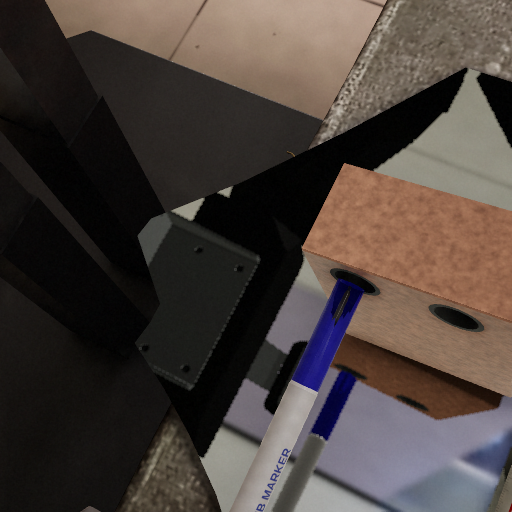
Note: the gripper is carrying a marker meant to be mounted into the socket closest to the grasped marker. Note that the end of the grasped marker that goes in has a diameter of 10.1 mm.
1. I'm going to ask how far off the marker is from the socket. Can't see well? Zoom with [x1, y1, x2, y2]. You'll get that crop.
[280, 230, 420, 370]
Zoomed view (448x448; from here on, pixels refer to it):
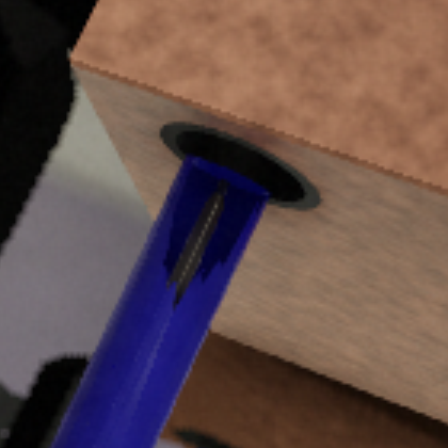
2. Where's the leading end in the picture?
(227, 175)
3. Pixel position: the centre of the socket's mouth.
(239, 166)
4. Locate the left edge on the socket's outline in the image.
(175, 136)
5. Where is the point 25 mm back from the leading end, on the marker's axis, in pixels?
(130, 385)
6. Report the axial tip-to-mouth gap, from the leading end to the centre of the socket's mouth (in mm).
2 mm
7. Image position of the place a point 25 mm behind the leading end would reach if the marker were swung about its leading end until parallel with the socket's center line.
(131, 380)
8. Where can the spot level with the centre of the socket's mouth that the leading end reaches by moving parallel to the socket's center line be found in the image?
(235, 158)
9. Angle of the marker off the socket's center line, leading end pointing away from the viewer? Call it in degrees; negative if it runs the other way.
-8
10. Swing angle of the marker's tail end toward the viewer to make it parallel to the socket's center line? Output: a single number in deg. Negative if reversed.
+8
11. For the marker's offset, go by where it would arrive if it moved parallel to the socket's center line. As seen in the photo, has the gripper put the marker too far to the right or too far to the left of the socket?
It has put it too far to the left.
